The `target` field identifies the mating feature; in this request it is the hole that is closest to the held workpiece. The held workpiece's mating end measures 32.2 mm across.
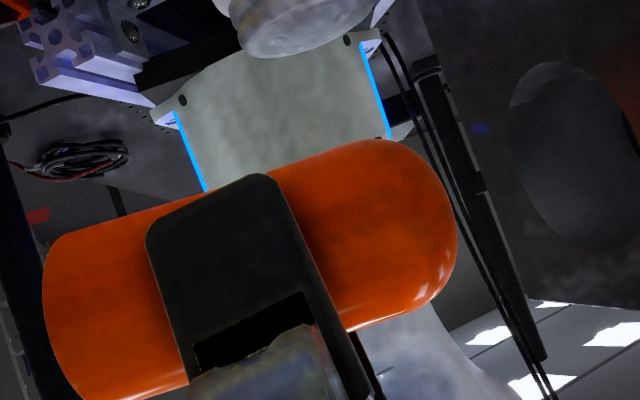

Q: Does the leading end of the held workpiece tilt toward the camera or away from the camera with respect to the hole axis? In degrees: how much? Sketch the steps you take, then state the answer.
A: If it were straight, the held workpiece would be seen about 68° from end-on
It's seen about 83° from end-on
Its rear end leans 83 - 68 = 15° away from the camera, so its leading end points toward the camera
Answer: Toward, 15°

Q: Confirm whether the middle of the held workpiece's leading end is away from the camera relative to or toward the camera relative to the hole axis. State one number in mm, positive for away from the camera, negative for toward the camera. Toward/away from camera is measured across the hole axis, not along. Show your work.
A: Leading end at (448, 201), hole at (567, 159)
Gap along the axis ≈ 22.6 mm
Pushed straight in, it lands at (558, 161)
Its miss has a component of 9.7 px away from the camera
Scale that way ≈ 3.23 px/mm
Offset = 9.7 / 3.23 = 3.0 mm
Answer: 3.0

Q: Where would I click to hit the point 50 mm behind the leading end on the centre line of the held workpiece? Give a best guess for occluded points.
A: (185, 292)

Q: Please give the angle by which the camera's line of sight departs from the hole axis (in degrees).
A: 57°

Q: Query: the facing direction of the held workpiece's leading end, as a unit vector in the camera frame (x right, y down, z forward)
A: [0.94, -0.33, -0.07]

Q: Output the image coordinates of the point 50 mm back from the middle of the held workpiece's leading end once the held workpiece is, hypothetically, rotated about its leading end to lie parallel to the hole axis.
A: (172, 304)
